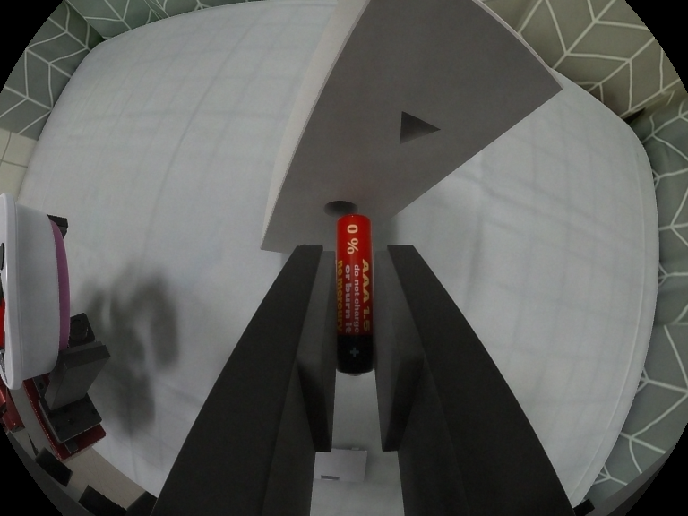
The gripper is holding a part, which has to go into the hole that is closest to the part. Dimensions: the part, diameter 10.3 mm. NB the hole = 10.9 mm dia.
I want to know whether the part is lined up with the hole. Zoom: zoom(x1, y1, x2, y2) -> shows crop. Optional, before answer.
zoom(240, 130, 440, 330)
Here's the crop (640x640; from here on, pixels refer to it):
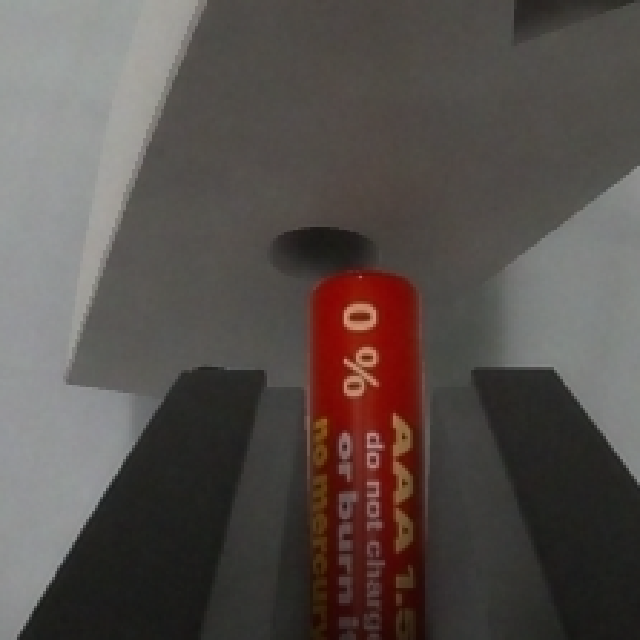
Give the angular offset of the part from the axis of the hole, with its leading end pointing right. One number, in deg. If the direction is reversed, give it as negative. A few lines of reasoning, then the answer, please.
Leading end at [364, 287]
30 mm back along its center line: [367, 616]
If it were straight, that would be at [359, 615]
The difference has a component of 9.0 px right
At about 11.96 px/mm, that's 9.0 / 11.96 = 0.8 mm
Its rear end leans asin(0.8 / 30) = 2° that way, so its leading end points left
=> -2
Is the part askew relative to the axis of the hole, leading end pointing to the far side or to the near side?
near side
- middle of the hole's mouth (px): [323, 256]
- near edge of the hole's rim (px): [322, 226]
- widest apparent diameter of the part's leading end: 110 px
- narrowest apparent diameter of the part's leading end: 46 px
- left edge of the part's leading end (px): [309, 287]
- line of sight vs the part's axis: 65 deg
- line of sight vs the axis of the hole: 61 deg
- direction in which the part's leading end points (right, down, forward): [0.00, -0.96, 0.28]
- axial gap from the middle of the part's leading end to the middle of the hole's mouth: 3.3 mm
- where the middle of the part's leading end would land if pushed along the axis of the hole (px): [365, 256]
